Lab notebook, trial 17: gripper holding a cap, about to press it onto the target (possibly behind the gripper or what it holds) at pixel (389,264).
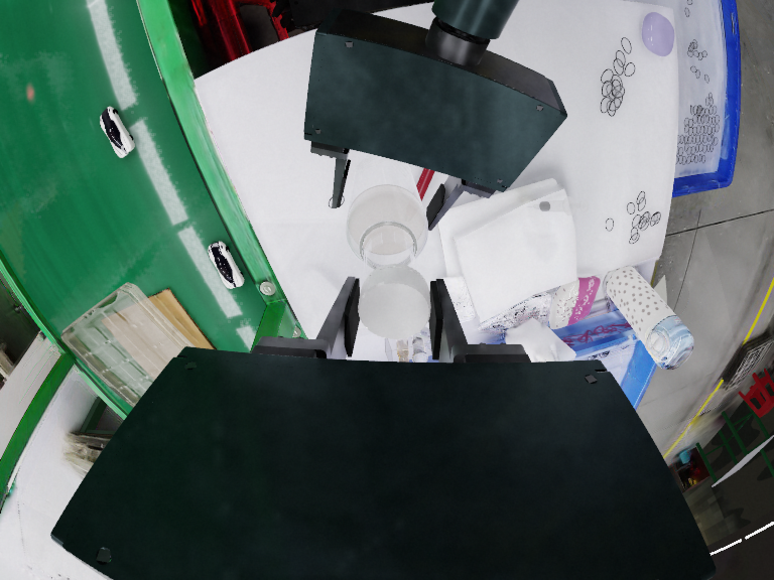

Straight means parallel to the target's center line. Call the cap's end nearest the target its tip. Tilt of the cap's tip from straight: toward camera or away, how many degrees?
Away, 4°
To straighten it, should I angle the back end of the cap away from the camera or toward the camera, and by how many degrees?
Away from the camera, 4 degrees
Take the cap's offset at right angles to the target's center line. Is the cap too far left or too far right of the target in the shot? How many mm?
Right, 2.1 mm
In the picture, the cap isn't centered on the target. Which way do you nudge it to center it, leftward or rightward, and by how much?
Leftward, 2.1 mm
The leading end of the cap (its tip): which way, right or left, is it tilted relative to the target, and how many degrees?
Right, 4°
